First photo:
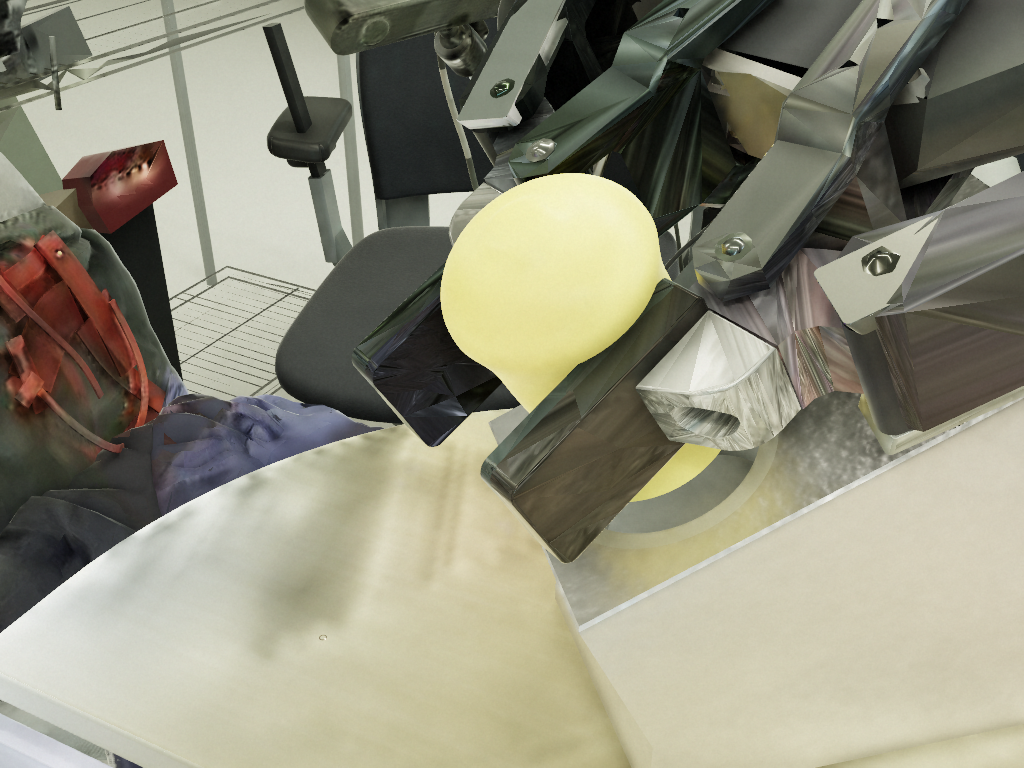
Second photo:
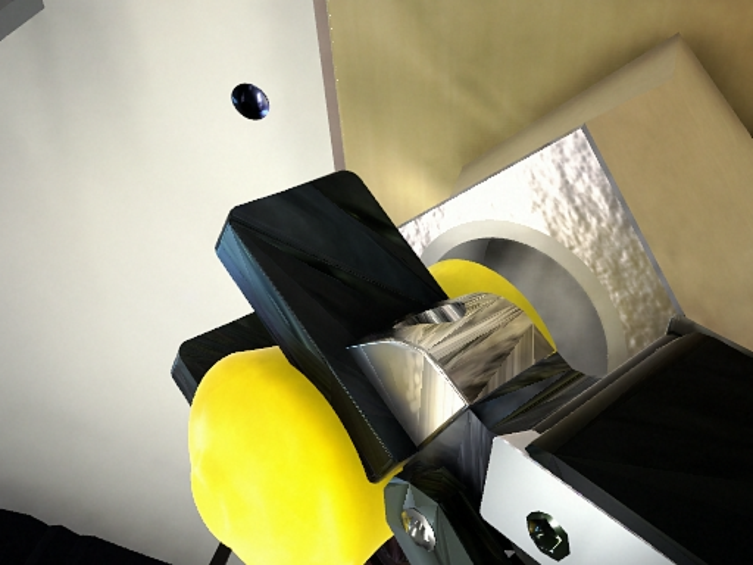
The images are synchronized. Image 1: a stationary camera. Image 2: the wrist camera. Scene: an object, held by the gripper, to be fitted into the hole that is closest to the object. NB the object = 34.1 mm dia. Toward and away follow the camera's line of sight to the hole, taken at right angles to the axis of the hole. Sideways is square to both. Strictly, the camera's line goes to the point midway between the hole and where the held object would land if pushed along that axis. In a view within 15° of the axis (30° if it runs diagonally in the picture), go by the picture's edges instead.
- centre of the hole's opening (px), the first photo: [658, 451]
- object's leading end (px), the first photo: [640, 412]
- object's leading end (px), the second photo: [480, 360]
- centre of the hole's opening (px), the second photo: [507, 337]
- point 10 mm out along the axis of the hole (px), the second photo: [476, 362]
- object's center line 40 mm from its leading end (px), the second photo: [271, 474]
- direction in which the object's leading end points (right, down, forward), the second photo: [0.76, -0.31, 0.57]
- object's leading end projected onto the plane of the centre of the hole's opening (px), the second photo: [509, 336]
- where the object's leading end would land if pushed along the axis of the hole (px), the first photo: [658, 449]

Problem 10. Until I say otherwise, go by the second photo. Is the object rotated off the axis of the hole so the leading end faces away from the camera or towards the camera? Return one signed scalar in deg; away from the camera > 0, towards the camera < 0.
-8

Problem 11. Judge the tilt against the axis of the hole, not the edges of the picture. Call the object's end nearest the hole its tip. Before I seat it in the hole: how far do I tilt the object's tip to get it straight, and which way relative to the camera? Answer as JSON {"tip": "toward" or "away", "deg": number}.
{"tip": "away", "deg": 8}

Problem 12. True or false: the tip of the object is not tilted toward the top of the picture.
True

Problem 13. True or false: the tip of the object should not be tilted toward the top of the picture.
False

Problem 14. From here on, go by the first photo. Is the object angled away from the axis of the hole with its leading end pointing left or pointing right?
right

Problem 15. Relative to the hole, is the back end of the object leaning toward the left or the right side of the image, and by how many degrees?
Toward the left side, 5 degrees
